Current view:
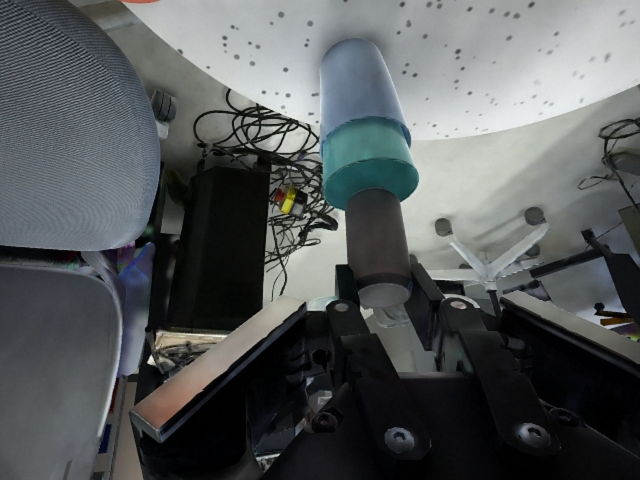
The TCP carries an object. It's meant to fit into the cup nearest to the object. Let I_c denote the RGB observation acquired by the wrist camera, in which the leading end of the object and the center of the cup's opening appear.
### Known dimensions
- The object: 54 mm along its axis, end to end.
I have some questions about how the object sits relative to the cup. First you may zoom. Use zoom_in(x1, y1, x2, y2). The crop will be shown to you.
zoom_in(310, 120, 520, 330)
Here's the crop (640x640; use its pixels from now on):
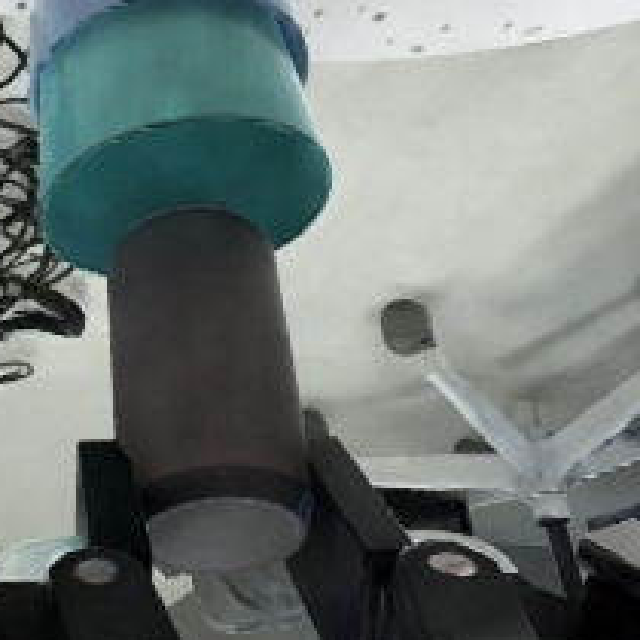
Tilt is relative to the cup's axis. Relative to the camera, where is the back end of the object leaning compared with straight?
Toward the camera
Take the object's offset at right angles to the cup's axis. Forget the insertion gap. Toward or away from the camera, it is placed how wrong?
Too far away from the camera
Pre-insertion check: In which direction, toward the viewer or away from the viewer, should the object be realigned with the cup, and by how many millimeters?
Toward the viewer, 6.4 mm
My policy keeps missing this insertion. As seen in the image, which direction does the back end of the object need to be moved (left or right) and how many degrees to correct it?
Right, 2 degrees
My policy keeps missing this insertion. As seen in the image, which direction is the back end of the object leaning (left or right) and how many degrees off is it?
Left, 2 degrees
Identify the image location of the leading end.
[188, 251]
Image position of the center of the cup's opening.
[184, 208]
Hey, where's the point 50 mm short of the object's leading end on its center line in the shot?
[217, 514]
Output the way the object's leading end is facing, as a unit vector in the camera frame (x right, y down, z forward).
[0.00, -0.80, 0.60]
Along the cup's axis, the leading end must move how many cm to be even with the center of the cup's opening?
0.44 cm
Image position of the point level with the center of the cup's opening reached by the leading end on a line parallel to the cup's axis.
[184, 229]
